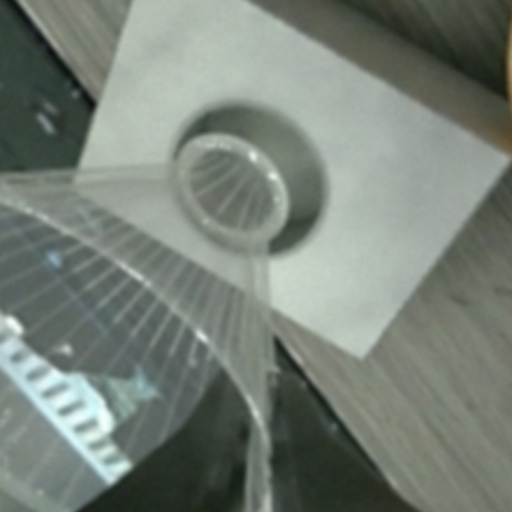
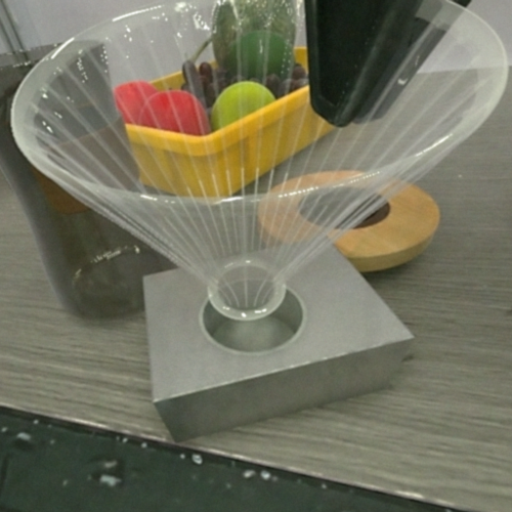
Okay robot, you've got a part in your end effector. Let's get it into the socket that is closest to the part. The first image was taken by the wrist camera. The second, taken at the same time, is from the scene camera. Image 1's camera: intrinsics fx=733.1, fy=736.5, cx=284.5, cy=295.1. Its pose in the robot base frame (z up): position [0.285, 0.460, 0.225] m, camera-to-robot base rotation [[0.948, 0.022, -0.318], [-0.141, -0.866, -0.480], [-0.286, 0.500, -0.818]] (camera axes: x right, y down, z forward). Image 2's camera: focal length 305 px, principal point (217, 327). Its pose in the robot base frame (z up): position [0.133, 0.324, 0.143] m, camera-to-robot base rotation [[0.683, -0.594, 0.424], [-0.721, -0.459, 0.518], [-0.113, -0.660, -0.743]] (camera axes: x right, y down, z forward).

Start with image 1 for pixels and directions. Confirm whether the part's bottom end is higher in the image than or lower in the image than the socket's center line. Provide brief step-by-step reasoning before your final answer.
Leading end at (232, 189), socket at (246, 184)
Gap along the axis ≈ 11.8 mm
Pushed straight in, it lands at (246, 173)
Its miss has a component of 11.6 px up in the image
Scale that way ≈ 3.31 px/mm
Offset = 11.6 / 3.31 = 3.5 mm
Final answer: Higher
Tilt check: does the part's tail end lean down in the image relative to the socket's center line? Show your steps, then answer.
Leading end at (232, 189)
50 mm back along its center line: (134, 304)
If it were straight, that would be at (151, 279)
The difference has a component of 31.1 px down in the image
At about 3.97 px/mm, that's 31.1 / 3.97 = 7.8 mm
Its tail end leans asin(7.8 / 50) = 9° that way, so its leading end points up in the image
Final answer: Yes
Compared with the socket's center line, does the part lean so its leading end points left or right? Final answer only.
Right
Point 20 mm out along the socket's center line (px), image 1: (220, 213)
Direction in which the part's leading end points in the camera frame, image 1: [0.39, -0.61, 0.69]
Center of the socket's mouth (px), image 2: (251, 312)
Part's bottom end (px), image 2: (246, 288)
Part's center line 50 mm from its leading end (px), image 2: (242, 185)
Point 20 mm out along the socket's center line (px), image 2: (250, 278)
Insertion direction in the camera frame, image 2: [0.11, 0.66, 0.74]
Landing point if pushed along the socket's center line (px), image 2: (247, 308)
